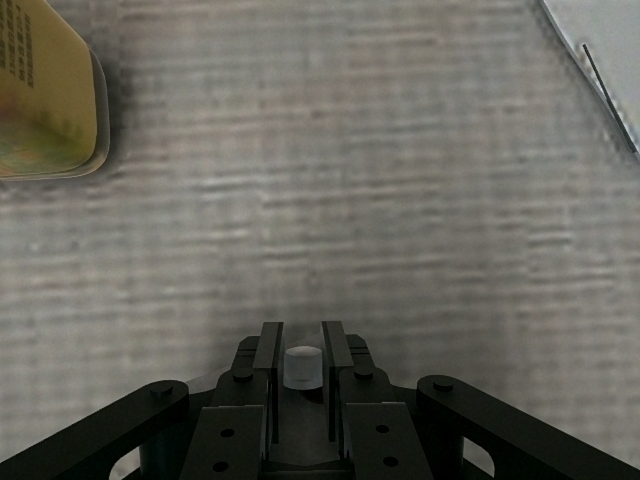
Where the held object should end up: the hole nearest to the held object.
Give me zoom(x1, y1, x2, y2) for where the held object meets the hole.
zoom(220, 300, 370, 450)
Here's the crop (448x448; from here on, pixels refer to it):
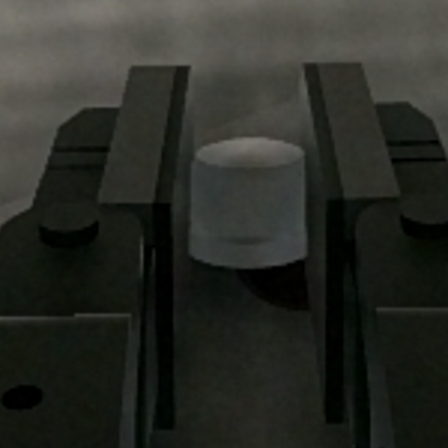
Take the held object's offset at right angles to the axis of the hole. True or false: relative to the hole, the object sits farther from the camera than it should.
False
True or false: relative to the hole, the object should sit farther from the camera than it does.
True
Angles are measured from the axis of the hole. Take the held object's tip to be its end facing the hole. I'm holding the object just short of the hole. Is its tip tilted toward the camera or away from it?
Toward the camera.
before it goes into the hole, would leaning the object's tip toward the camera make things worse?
yes
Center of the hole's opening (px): (308, 256)
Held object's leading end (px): (249, 246)
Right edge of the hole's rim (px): (375, 255)
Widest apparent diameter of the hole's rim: 133 px
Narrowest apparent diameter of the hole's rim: 93 px
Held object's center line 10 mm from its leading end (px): (249, 157)
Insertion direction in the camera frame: [0.00, 0.90, 0.43]
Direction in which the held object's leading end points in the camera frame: [0.00, 1.00, 0.04]
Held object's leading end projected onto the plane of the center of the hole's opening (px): (250, 272)
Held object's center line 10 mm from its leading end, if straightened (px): (248, 175)
